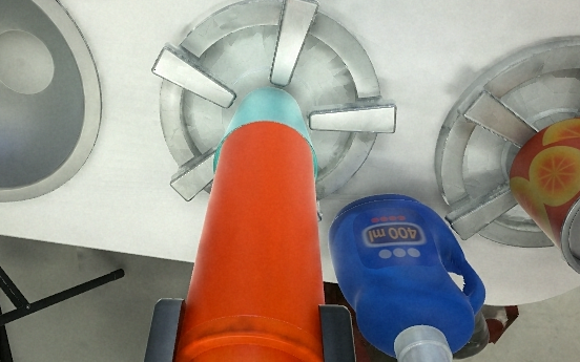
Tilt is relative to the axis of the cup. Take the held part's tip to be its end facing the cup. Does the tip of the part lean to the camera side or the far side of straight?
It leans to the camera side, by 9°.
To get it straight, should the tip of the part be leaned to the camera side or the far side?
Lean it 9° to the far side.
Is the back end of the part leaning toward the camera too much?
No
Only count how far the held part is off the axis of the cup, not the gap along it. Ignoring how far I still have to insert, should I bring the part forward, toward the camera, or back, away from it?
I should bring it back.
